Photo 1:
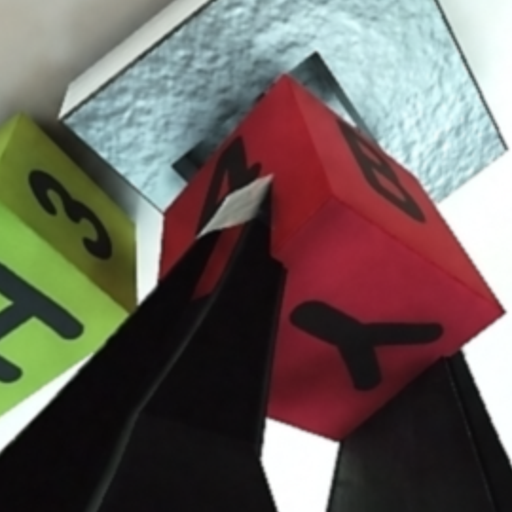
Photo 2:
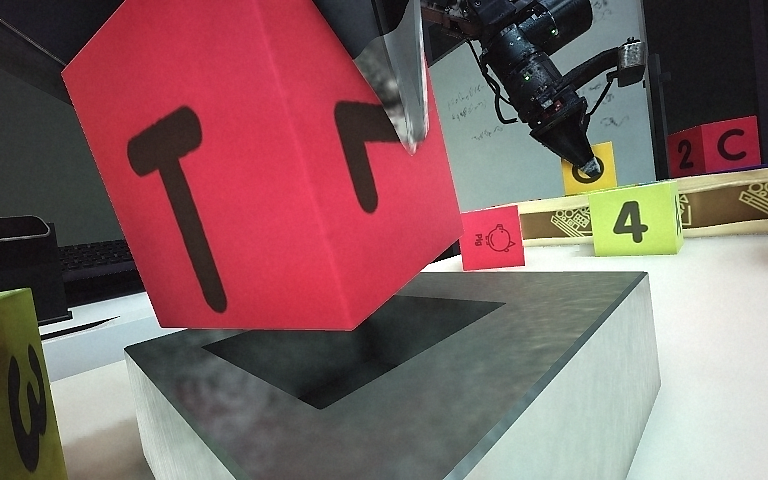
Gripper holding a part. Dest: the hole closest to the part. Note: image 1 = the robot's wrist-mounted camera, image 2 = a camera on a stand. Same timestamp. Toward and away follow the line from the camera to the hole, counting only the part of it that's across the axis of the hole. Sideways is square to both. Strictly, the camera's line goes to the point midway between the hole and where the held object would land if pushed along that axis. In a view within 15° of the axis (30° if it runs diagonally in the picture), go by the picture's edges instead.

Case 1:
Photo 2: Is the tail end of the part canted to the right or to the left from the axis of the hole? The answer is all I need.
Left
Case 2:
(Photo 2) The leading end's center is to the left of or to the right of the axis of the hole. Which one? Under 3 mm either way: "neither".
Left
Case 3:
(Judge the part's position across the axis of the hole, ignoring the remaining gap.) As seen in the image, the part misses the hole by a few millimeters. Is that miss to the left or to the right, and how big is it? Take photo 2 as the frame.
To the left, 3.7 mm
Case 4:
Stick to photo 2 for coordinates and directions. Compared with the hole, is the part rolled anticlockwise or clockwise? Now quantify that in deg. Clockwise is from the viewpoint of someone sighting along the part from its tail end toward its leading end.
15° anticlockwise
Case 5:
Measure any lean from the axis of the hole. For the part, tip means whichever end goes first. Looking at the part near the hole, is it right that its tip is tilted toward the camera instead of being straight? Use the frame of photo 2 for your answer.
No
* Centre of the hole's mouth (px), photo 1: (293, 170)
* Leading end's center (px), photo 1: (293, 192)
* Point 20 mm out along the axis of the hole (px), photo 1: (315, 204)
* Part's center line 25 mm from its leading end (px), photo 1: (310, 253)
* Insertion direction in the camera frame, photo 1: [-0.30, -0.44, 0.85]
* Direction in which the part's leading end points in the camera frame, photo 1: [-0.18, -0.53, 0.83]
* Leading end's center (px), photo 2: (326, 277)
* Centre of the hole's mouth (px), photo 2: (351, 325)
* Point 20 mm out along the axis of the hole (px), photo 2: (337, 239)
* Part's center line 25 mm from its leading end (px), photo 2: (294, 167)
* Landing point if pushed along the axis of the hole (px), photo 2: (335, 328)
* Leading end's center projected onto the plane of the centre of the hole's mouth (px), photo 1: (281, 173)
